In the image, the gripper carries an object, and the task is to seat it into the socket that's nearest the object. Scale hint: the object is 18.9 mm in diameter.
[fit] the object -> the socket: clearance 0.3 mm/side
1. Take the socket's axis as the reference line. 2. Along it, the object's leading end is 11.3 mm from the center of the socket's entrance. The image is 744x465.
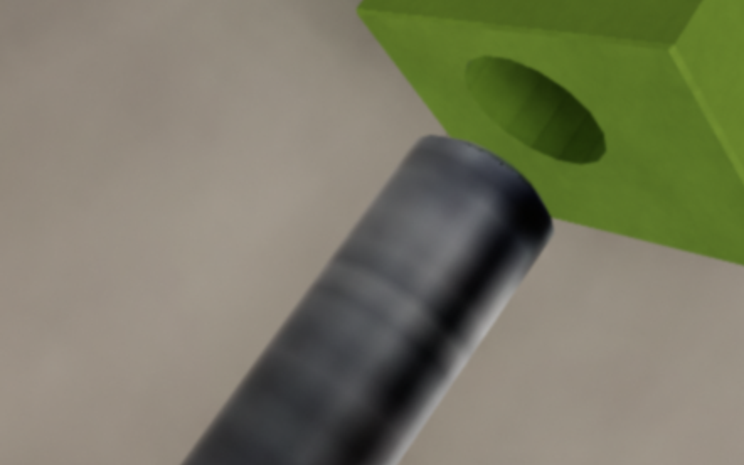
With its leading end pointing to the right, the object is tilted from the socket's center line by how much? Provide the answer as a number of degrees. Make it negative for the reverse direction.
+1

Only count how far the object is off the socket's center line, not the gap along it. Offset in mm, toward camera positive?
3.4 mm

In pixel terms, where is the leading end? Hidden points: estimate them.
(491, 176)

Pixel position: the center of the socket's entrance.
(533, 111)

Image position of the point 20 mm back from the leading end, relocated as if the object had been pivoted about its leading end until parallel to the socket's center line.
(396, 318)

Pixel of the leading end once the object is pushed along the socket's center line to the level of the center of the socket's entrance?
(542, 102)

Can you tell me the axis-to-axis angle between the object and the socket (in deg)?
1 degree
